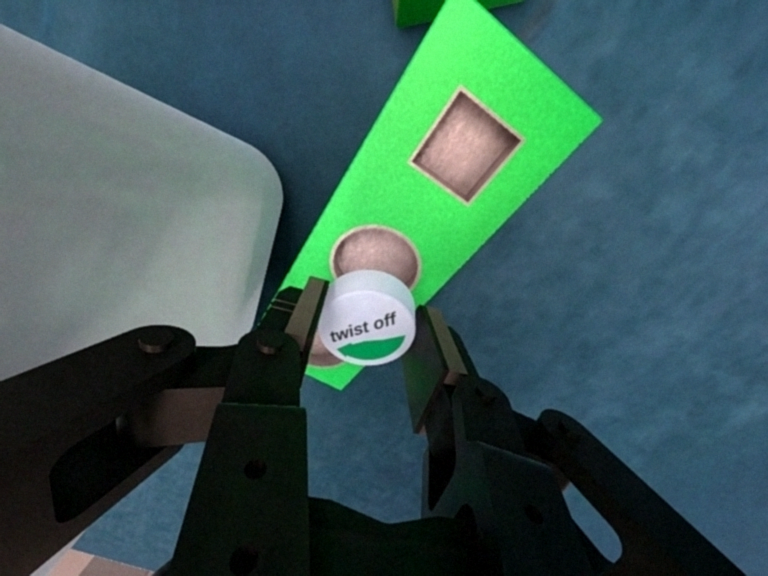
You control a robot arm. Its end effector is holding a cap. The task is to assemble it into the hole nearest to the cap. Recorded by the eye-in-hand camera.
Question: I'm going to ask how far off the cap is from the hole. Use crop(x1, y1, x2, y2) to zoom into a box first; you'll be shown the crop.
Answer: crop(250, 170, 460, 380)
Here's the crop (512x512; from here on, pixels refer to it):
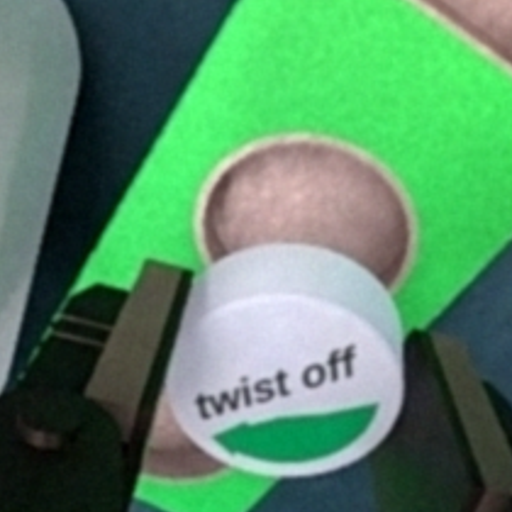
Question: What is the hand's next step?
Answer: Swing the cap's tail end 4 deg to the left and 3 deg further from the camera, pivoting on its leading end. Move the cap 0.7 mm to the left and 3.6 mm nearer to the camera. Then push it straight in.
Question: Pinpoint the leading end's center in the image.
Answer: (288, 339)
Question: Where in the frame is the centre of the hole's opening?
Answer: (305, 237)
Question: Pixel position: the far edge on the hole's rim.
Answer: (289, 316)
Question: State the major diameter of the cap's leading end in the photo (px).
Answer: 225 px
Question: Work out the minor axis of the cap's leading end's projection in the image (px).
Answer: 179 px
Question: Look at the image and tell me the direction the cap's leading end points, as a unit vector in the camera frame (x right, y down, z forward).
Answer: [0.00, -0.55, 0.83]
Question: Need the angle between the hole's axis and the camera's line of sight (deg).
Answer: 32 deg
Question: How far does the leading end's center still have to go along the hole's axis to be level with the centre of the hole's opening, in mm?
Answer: 22.6 mm
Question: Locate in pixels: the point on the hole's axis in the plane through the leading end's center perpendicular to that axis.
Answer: (288, 319)
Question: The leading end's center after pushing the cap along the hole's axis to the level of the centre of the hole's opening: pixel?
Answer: (305, 255)
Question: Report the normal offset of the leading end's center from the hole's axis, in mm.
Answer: 3.6 mm
